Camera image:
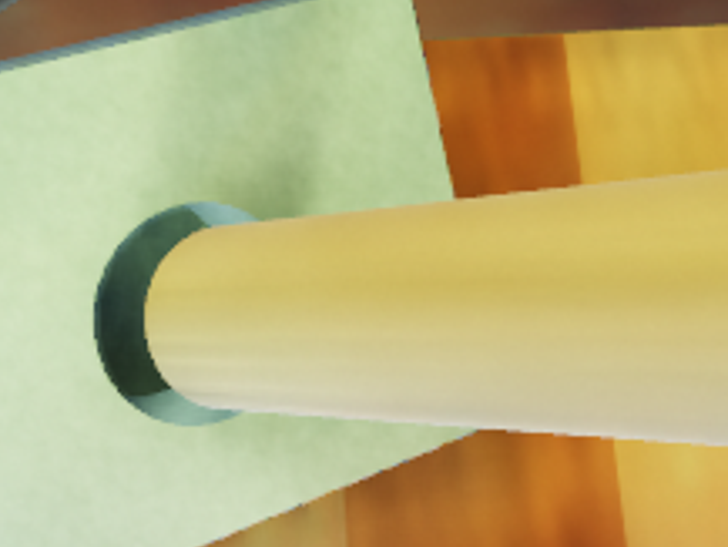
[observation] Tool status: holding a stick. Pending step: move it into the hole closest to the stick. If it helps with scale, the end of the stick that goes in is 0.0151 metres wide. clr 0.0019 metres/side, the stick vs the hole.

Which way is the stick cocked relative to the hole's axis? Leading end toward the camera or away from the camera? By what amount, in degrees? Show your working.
Leading end at (222, 316)
30 mm back along its center line: (462, 317)
If it were straight, that would be at (403, 369)
The difference has a component of 46.8 px away from the camera
At about 12.92 px/mm, that's 46.8 / 12.92 = 3.6 mm
Its rear end leans asin(3.6 / 30) = 7° that way, so its leading end points toward the camera
Answer: Toward, 7°

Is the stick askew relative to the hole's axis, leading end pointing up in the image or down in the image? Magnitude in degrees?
Down, 9°
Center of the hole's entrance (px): (201, 314)
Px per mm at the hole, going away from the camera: 10.9
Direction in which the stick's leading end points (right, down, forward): [-0.62, 0.07, 0.78]
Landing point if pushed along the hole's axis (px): (206, 312)
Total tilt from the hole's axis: 11°
